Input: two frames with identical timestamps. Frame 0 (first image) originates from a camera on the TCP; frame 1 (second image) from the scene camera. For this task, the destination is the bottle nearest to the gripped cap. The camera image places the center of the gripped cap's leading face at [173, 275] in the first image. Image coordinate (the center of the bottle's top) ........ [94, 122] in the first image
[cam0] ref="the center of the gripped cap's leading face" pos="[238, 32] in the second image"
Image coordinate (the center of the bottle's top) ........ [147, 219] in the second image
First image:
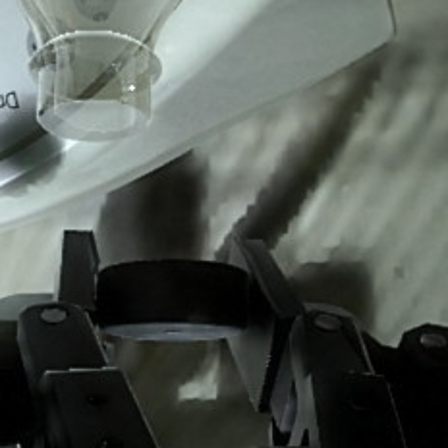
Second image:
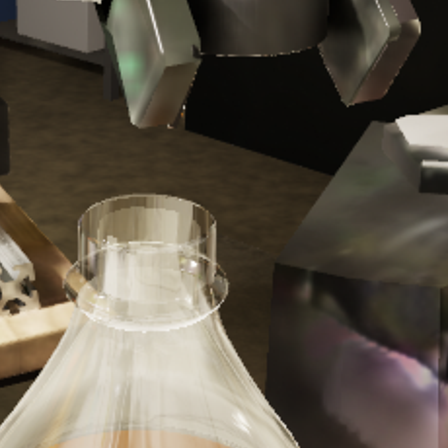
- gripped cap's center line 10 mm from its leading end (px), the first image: [172, 324]
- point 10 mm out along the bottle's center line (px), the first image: [93, 166]
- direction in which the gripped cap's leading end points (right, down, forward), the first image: [0.04, -0.94, 0.34]
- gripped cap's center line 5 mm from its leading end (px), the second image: [239, 3]
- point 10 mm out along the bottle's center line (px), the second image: [148, 166]
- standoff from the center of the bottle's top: 33 mm
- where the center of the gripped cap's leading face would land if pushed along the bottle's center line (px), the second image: [231, 207]
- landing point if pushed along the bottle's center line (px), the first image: [170, 124]
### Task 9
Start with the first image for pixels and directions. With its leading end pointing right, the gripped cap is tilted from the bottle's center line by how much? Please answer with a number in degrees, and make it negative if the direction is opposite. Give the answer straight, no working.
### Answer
1
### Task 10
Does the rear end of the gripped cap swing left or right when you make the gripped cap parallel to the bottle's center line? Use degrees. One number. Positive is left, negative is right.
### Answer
-1
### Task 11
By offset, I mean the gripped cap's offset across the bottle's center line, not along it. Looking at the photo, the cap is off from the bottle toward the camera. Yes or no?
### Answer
No
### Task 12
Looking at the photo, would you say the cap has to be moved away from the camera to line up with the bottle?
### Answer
No
